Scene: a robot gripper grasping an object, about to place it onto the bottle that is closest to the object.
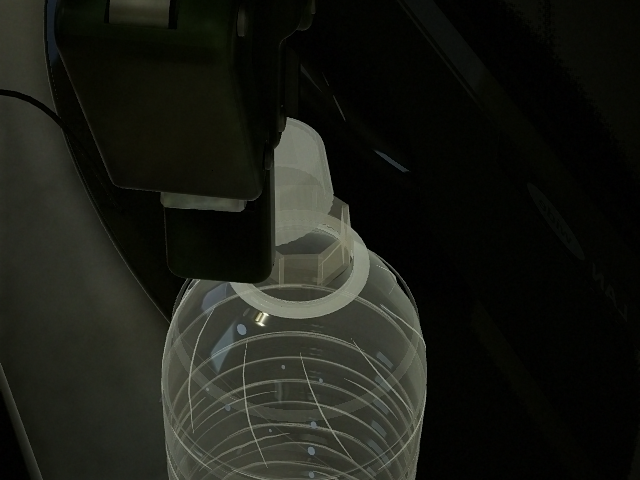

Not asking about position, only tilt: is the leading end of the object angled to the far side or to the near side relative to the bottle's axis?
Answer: Near side

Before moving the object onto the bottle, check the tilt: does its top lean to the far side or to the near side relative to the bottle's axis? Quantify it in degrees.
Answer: 5.8° to the far side

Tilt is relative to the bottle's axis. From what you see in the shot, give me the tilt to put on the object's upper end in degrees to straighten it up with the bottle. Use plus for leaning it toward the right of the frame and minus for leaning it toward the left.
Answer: 9.2°

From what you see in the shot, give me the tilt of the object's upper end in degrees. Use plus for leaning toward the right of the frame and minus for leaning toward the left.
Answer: -9.2°

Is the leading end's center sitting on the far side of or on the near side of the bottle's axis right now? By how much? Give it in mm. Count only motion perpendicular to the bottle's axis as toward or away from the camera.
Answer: 0.1 mm to the far side
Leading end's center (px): (266,203)
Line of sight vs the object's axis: 51.2°
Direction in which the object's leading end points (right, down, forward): [0.13, 0.75, 0.65]
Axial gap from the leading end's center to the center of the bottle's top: 5.0 mm
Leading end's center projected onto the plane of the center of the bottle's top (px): (266,220)
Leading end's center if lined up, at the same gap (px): (299,204)
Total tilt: 10.9°
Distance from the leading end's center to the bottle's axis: 7.1 mm
